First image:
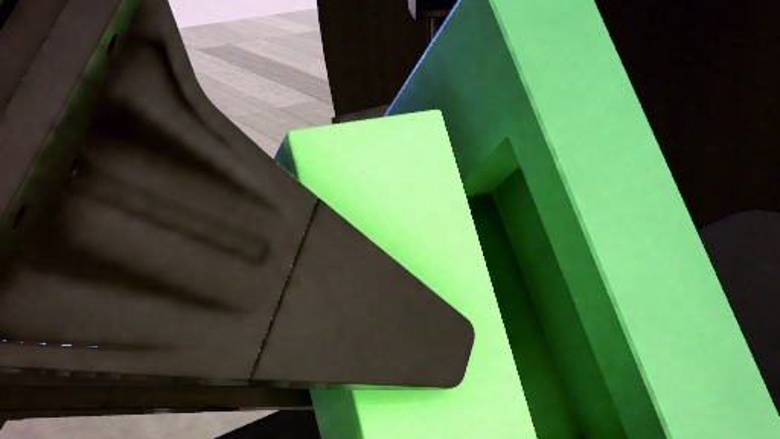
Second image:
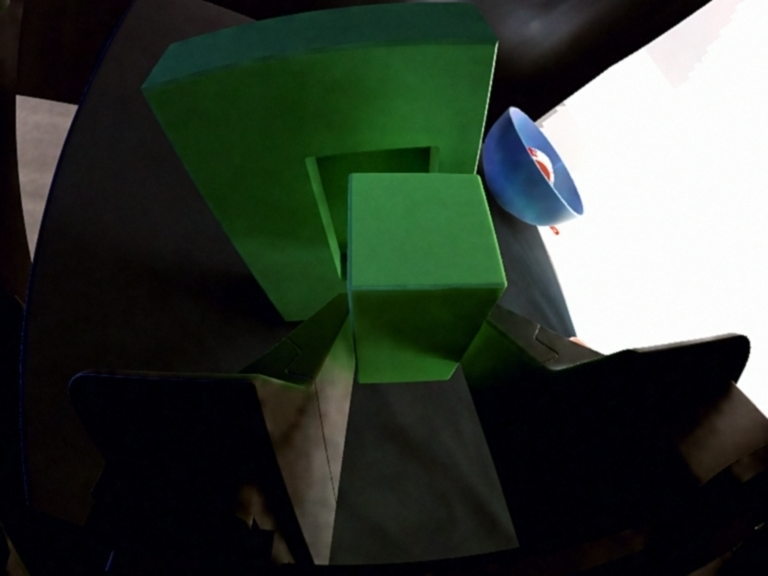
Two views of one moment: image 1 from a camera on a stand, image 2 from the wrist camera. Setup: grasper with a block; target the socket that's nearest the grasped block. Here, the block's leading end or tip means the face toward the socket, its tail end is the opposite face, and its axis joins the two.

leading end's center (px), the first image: [457, 286]
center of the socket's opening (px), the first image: [528, 321]
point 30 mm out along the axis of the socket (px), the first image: [392, 361]
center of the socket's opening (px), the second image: [379, 227]
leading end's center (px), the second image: [405, 250]
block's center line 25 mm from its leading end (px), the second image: [412, 335]
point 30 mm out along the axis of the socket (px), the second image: [386, 314]
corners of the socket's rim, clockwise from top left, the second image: [304, 157], [439, 145], [428, 273], [340, 280]
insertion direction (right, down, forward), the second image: [-0.07, -0.88, 0.46]
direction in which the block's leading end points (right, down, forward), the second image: [-0.04, -0.87, 0.49]
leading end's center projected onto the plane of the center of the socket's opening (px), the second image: [400, 206]
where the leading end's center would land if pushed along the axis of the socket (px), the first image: [527, 267]
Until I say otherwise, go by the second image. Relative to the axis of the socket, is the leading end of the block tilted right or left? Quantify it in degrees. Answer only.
right, 1°
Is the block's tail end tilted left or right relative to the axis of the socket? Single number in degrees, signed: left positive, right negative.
1
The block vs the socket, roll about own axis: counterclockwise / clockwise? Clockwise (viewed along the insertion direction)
clockwise
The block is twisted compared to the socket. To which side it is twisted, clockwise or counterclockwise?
Clockwise
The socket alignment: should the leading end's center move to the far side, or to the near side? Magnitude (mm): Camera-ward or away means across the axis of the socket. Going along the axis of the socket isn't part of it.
far side, 9 mm
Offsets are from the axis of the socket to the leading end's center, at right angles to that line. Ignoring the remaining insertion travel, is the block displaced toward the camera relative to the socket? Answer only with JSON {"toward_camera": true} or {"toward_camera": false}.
{"toward_camera": true}
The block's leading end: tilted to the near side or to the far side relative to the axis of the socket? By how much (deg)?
far side, 2°
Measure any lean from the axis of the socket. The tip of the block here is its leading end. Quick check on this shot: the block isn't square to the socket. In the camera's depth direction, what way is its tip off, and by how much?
Away from the camera, 2°
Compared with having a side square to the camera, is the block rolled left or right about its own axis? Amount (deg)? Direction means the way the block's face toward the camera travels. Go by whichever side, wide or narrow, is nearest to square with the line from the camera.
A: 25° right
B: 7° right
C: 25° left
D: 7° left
B
